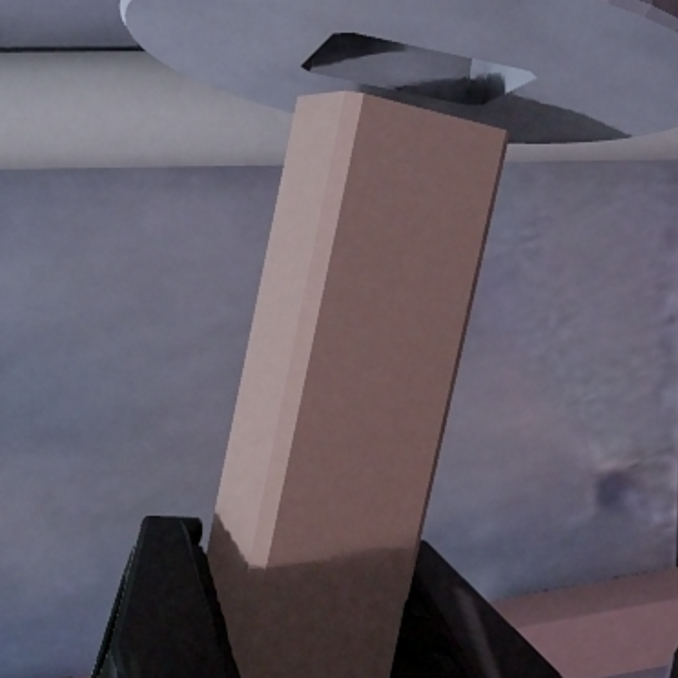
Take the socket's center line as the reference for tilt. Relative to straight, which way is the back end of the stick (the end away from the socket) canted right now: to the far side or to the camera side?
Far side
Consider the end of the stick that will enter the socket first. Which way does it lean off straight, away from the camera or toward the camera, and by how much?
Toward the camera, 6°
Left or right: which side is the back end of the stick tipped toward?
Left
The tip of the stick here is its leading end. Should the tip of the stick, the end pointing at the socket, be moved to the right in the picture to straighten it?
No
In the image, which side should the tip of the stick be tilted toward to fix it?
Left
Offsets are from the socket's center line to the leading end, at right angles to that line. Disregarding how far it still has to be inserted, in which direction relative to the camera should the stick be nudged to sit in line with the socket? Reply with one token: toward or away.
toward
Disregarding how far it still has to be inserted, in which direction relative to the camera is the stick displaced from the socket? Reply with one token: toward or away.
away
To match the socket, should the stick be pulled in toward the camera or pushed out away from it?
Pulled in
